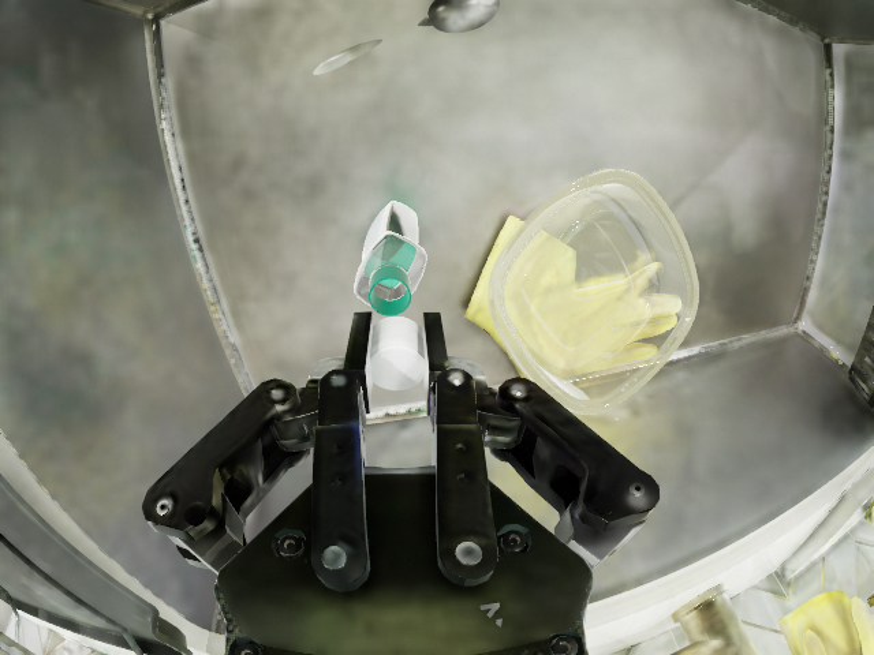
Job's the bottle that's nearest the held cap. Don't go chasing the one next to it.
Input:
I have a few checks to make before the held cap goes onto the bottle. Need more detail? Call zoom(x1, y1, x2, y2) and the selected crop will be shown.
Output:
zoom(310, 260, 460, 410)
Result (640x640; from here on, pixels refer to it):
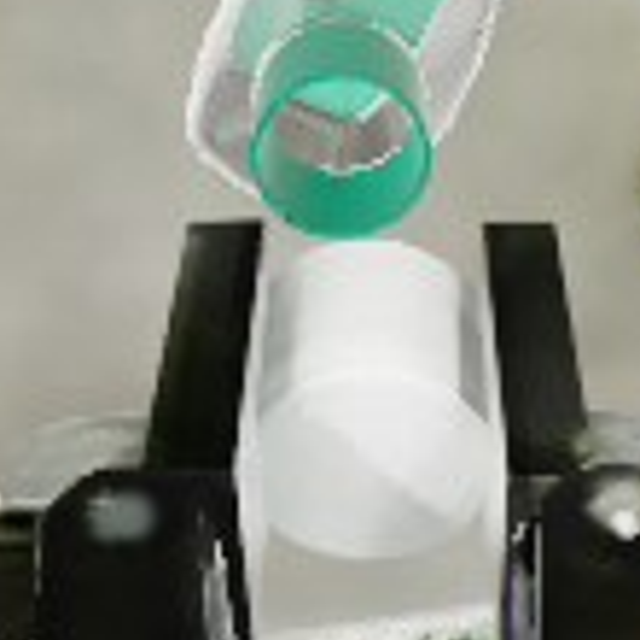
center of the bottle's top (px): (340, 157)
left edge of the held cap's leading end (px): (247, 339)
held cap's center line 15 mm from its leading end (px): (369, 444)
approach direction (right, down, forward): [-0.11, -0.48, 0.87]
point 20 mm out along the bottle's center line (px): (341, 240)
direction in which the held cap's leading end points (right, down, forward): [-0.10, -0.60, 0.79]
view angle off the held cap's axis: 39°
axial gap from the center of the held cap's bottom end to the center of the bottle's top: 31.1 mm
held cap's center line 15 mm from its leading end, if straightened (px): (369, 423)
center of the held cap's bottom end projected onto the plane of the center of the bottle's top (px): (361, 196)

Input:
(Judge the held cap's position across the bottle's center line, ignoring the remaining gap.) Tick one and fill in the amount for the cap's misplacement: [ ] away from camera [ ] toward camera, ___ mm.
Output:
Away from camera, 4.8 mm

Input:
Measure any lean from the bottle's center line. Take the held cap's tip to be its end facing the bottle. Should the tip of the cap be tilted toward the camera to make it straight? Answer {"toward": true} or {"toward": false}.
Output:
{"toward": false}

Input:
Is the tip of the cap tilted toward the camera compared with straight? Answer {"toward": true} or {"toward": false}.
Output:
{"toward": true}

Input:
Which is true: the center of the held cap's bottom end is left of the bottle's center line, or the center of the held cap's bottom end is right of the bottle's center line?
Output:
right

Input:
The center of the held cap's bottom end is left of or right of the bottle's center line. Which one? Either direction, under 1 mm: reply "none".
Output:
right
